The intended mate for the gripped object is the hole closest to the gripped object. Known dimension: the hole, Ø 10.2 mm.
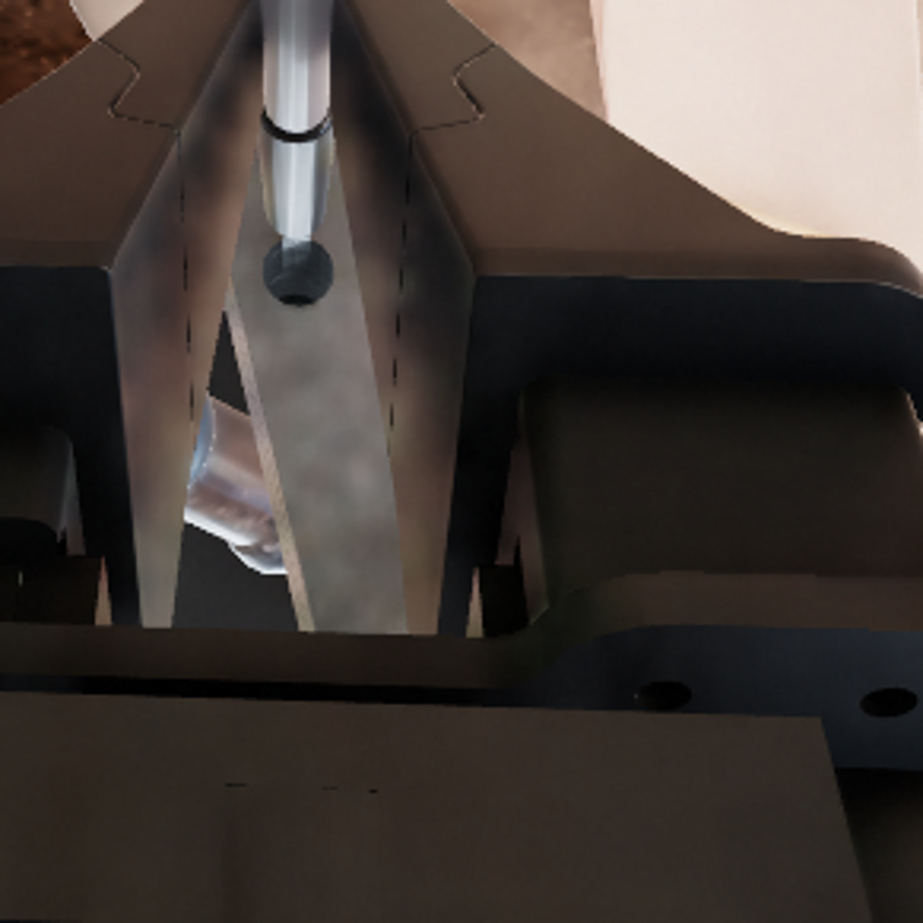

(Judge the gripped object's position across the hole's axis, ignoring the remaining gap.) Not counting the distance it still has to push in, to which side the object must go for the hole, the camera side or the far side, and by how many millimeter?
To the camera side, 5.7 mm.

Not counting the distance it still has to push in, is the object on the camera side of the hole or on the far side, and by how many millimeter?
On the far side, 5.7 mm.

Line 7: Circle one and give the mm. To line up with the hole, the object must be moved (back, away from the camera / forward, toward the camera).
Forward, toward the camera, 5.7 mm

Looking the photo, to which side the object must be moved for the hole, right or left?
Right

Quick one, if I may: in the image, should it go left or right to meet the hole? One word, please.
right

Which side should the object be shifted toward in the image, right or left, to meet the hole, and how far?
Right, 0.8 mm

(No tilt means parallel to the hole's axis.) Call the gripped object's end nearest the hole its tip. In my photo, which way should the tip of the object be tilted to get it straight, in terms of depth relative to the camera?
Toward the camera

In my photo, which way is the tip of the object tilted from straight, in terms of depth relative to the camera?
Away from the camera
